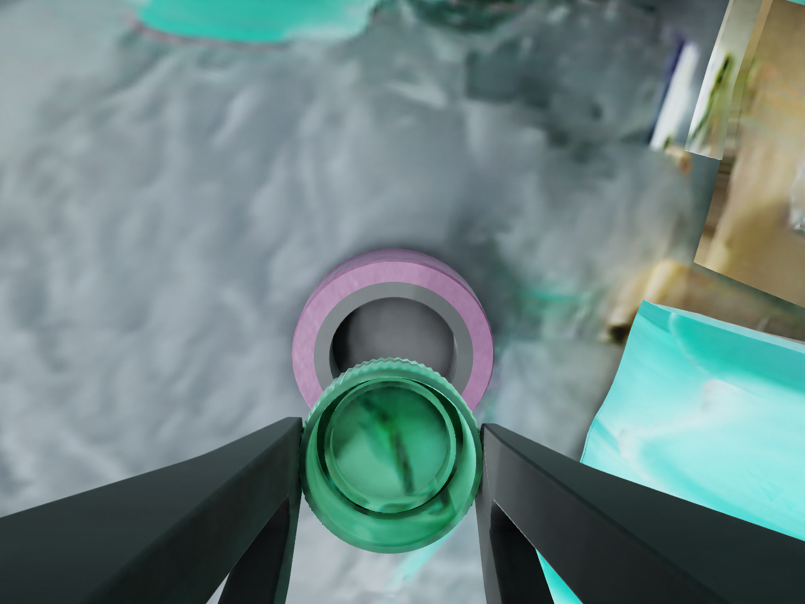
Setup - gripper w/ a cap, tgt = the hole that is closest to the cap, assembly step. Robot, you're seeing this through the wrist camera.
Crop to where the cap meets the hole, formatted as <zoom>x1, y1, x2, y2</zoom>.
<zoom>190, 214, 580, 604</zoom>
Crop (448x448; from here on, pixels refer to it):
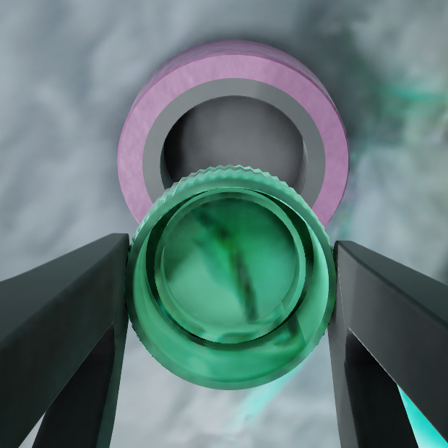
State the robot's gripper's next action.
Tilt the cap's rear end 16° away from the viewer, pivoting on its leading end. Shift the cap 1 mm to the right and 1 mm away from the viewer. Then slide it straight in.
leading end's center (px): [229, 257]
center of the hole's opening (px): [234, 166]
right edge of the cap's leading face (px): [323, 254]
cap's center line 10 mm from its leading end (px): [230, 272]
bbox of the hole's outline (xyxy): [160, 95, 307, 233]
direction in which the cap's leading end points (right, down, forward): [-0.03, -0.01, 1.00]
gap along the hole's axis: 44 mm
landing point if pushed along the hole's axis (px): [228, 161]
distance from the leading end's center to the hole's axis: 2 mm
